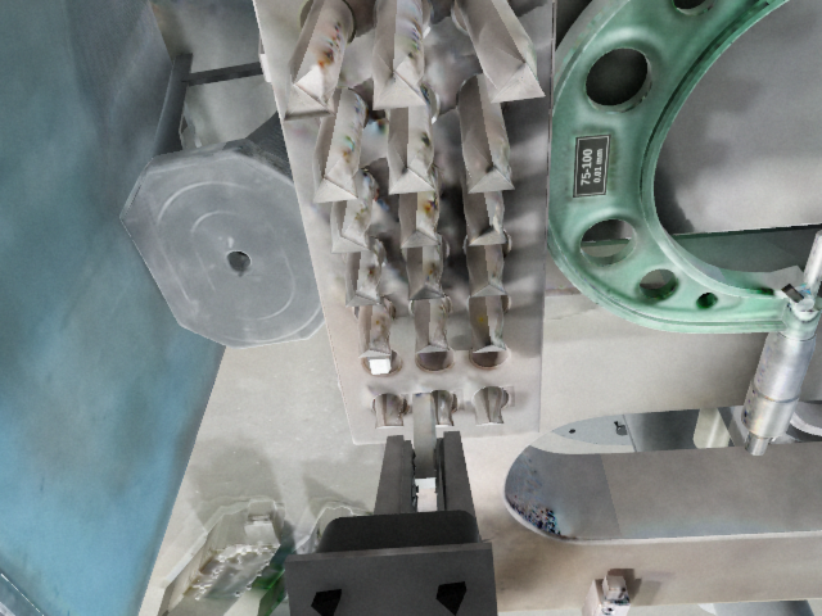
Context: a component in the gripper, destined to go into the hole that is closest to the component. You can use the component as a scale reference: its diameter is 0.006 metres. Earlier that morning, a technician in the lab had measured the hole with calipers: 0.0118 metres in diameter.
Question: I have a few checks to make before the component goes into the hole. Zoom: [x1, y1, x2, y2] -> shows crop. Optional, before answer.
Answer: [320, 280, 540, 500]
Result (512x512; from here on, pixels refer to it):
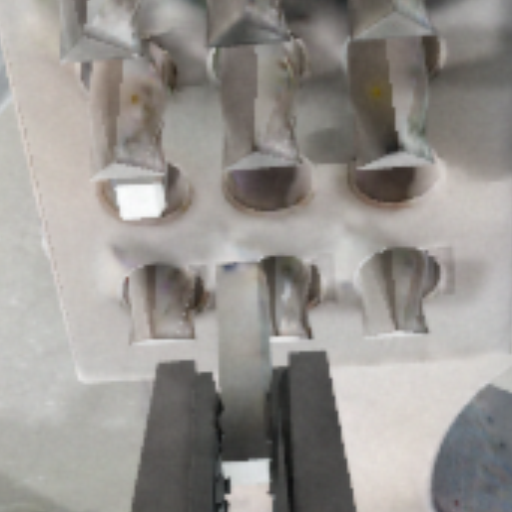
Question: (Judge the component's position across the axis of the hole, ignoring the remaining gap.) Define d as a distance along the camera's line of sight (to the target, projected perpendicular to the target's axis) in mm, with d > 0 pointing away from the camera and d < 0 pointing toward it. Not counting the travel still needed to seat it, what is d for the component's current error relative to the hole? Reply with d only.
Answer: -2.0
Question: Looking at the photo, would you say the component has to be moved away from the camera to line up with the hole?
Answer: Yes
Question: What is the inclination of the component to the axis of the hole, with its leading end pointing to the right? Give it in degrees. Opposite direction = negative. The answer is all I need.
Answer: -2
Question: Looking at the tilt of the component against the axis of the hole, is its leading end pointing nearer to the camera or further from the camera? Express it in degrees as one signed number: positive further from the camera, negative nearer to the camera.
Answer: -10
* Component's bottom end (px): [242, 275]
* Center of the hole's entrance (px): [269, 183]
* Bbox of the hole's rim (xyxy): [226, 150, 314, 215]
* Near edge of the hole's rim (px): [269, 150]
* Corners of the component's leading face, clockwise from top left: [215, 263], [264, 259], [268, 286], [220, 290]
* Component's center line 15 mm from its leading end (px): [246, 381]
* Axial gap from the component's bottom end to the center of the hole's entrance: 18.7 mm
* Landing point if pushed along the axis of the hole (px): [241, 173]
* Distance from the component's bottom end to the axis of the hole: 4.3 mm
